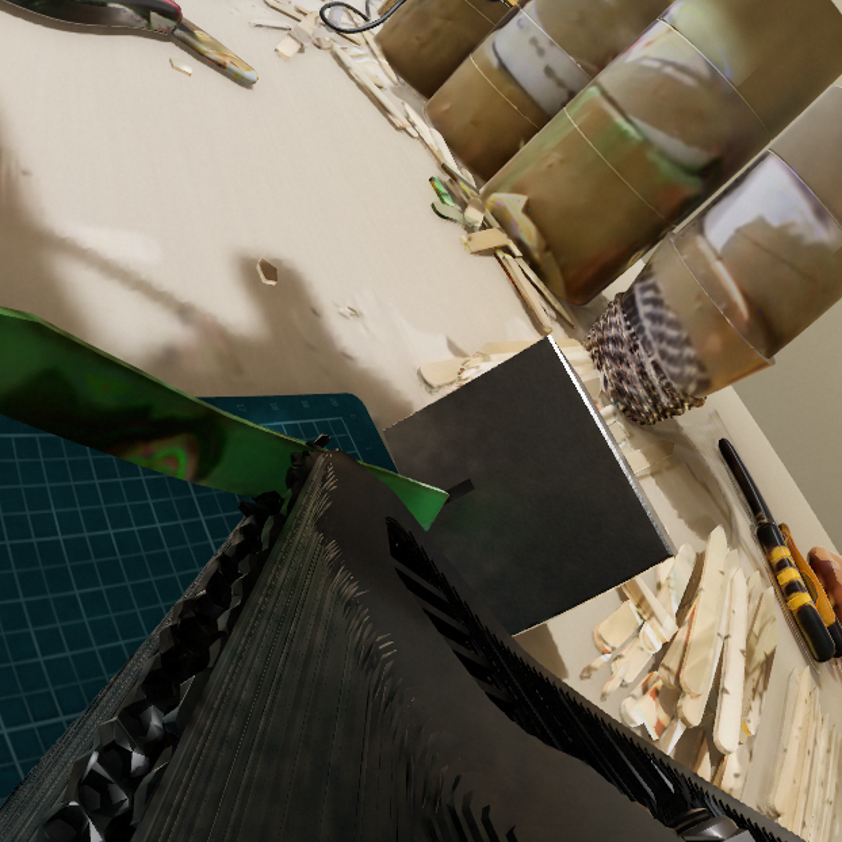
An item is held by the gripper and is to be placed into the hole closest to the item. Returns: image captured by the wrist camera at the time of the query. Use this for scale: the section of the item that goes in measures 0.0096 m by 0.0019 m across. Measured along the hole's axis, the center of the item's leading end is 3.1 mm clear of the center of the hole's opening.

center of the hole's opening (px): (452, 494)
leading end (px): (435, 511)
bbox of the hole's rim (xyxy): [429, 477, 475, 509]
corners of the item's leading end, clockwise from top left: (443, 490), (450, 494), (427, 531), (421, 526)
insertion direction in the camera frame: [0.37, 0.43, 0.82]
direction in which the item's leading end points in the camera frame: [0.35, 0.45, 0.82]
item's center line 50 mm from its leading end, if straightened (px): (299, 479)
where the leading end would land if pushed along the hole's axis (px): (441, 512)

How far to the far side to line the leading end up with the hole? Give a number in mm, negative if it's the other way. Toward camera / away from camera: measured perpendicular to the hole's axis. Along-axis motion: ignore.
-1.4

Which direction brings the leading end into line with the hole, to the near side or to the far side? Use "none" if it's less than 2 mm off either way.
none

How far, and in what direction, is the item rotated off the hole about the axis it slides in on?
33 degrees counterclockwise

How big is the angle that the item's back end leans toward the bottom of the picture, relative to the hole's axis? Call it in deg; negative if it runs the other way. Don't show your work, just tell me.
-1

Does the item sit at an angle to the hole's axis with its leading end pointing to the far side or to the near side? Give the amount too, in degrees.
0 degrees

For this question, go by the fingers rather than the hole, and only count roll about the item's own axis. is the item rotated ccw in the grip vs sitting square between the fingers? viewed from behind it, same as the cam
yes

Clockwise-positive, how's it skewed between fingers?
-24°
